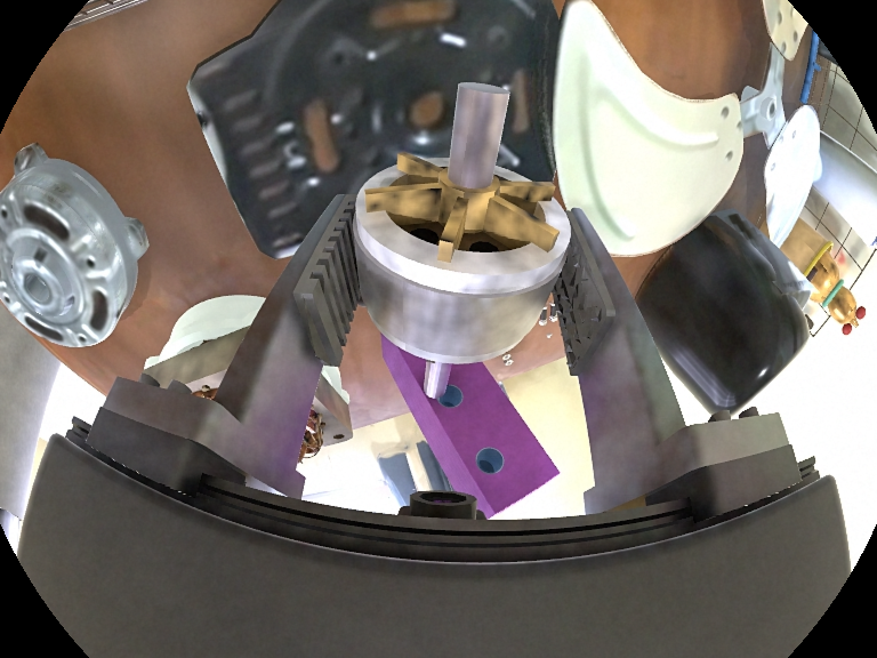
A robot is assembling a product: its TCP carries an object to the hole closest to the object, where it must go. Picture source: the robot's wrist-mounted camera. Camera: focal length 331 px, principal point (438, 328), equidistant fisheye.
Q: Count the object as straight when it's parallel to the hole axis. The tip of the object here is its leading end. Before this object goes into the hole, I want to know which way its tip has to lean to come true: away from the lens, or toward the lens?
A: Toward the lens
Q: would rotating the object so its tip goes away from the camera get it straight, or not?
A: no
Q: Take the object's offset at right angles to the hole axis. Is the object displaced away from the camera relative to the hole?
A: No
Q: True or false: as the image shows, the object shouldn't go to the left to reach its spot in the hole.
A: True
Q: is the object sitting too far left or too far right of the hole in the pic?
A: too far left
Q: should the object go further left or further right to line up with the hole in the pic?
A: further right
